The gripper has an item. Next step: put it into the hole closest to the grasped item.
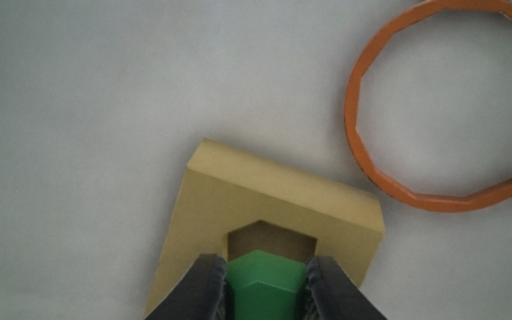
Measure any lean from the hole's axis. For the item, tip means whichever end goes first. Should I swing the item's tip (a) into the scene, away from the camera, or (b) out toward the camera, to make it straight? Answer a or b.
b
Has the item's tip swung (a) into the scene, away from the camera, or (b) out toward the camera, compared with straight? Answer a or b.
a
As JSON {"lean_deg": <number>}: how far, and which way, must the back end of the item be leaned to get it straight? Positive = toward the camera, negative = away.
{"lean_deg": -10}
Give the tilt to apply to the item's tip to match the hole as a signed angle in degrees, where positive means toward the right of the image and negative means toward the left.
+4°
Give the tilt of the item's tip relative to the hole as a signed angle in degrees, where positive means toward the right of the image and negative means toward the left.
-4°
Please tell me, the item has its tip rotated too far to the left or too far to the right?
Too far to the left.
